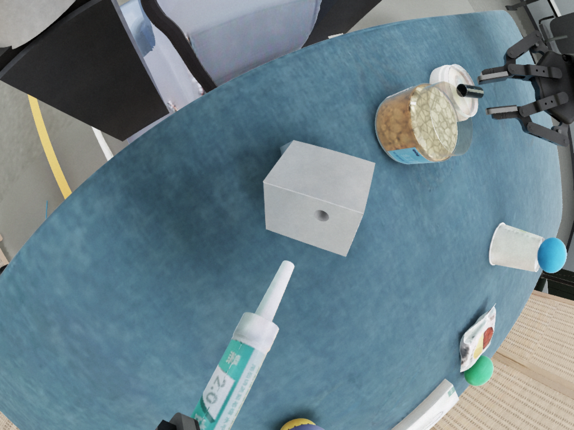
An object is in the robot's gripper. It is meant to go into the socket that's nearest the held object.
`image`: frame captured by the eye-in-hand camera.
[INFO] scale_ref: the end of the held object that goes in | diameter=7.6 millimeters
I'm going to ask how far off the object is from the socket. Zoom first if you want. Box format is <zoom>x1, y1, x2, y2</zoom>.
<zoom>210, 200, 380, 370</zoom>
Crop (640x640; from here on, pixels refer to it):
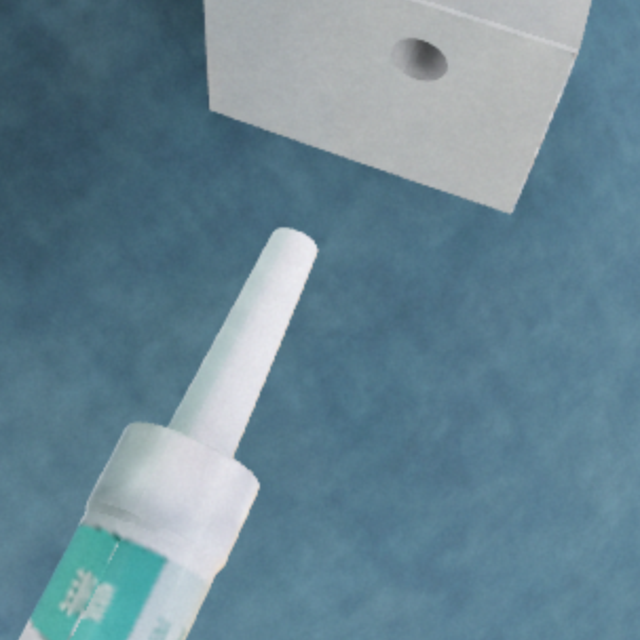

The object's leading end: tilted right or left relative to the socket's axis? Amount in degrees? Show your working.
Leading end at (295, 242)
30 mm back along its center line: (193, 456)
If it were straight, that would be at (191, 456)
The difference has a component of 1.2 px right
At about 9.17 px/mm, that's 1.2 / 9.17 = 0.1 mm
Its back end leans asin(0.1 / 30) = 0° that way
Answer: 0 degrees

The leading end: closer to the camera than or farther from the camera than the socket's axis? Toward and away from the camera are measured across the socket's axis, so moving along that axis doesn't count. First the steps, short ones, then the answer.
Leading end at (295, 242), socket at (419, 60)
Gap along the axis ≈ 31.9 mm
Pushed straight in, it lands at (379, 61)
Its miss has a component of 17.4 px farther from the camera
Scale that way ≈ 4.59 px/mm
Offset = 17.4 / 4.59 = 3.8 mm
Answer: farther

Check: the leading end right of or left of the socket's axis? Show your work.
Leading end at (295, 242), socket at (419, 60)
Gap along the axis ≈ 31.9 mm
Pushed straight in, it lands at (379, 61)
Its miss has a component of 35.9 px left
Scale that way ≈ 7.09 px/mm
Offset = 35.9 / 7.09 = 5.1 mm
Answer: left
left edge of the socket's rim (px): (391, 48)
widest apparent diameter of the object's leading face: 49 px
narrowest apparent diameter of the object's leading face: 23 px
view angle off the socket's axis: 49 degrees
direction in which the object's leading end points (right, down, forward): [0.37, -0.69, 0.62]
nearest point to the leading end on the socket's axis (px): (339, 245)
